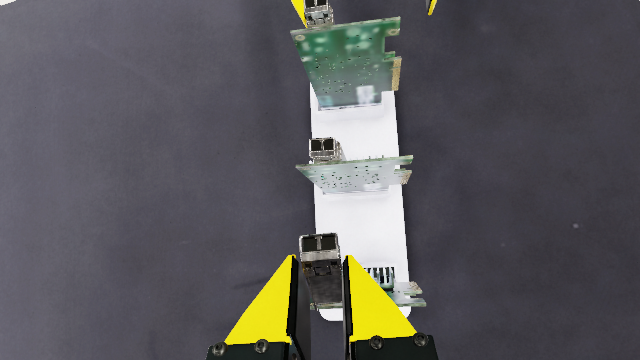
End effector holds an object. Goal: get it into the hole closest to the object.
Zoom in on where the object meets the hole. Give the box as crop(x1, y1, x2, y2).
crop(260, 210, 410, 360)
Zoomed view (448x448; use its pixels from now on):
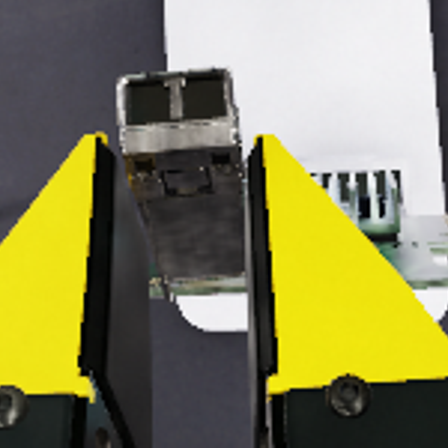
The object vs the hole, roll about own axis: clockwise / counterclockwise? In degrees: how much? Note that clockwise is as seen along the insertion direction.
3.5° counterclockwise
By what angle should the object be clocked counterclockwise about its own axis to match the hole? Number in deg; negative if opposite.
-3.5
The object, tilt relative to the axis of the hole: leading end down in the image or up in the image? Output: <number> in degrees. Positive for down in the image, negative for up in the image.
28.1
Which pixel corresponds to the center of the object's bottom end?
(208, 274)
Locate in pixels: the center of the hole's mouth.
(221, 256)
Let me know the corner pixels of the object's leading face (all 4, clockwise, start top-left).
(162, 251), (249, 244), (255, 298), (165, 305)
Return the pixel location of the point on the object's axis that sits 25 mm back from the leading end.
(196, 211)
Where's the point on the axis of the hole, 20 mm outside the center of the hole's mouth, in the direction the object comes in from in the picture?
(206, 275)
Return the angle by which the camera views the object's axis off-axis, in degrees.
19.7
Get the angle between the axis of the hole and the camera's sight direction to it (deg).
10.4
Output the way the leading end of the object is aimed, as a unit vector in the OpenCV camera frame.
[0.09, 0.60, 0.79]
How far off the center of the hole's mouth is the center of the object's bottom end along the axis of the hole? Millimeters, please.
Hard to tell from nearly end-on: probably 15 to 36 mm. A side view would settle it.
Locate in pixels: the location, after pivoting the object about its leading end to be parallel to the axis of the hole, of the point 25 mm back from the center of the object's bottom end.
(184, 304)
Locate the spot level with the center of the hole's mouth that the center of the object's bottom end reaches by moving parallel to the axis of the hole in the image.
(221, 257)
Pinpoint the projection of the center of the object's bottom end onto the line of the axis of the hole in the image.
(207, 273)
